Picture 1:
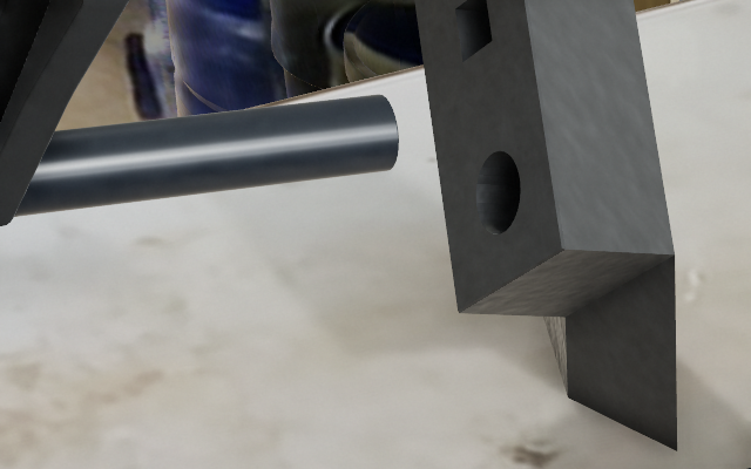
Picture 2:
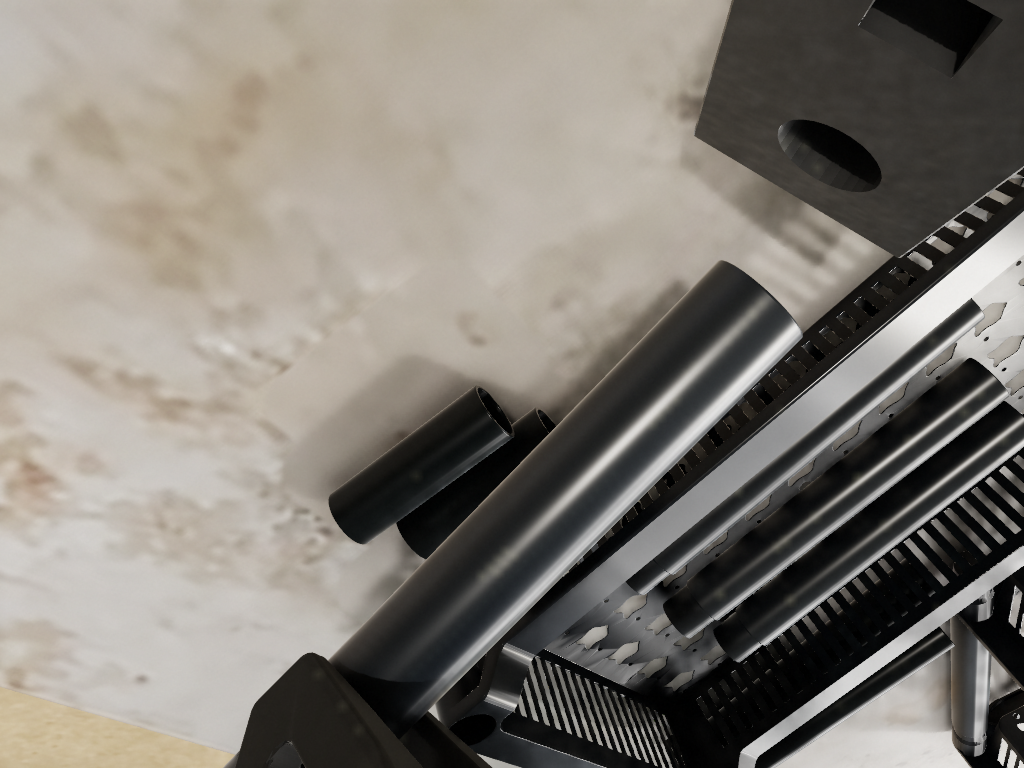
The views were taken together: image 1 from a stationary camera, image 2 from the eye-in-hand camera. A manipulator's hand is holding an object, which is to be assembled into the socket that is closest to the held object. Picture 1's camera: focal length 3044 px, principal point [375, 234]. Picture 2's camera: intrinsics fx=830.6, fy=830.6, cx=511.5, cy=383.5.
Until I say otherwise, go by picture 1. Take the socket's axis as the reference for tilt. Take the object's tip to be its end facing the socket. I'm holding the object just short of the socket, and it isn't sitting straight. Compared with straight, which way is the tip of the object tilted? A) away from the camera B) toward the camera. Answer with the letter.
B
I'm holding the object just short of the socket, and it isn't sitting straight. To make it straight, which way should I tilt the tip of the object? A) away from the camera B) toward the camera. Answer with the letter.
A
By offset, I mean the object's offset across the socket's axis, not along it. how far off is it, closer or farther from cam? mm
farther, 1 mm
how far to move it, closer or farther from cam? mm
closer, 1 mm
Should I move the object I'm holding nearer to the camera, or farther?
I should move it nearer.
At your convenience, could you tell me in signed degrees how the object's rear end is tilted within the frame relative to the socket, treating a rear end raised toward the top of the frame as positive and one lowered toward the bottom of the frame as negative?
-10°
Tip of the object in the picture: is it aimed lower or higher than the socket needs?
higher
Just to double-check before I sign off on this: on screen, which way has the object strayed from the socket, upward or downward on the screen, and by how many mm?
Upward, 12 mm
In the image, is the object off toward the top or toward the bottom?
Top
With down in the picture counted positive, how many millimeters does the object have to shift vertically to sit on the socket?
12 mm
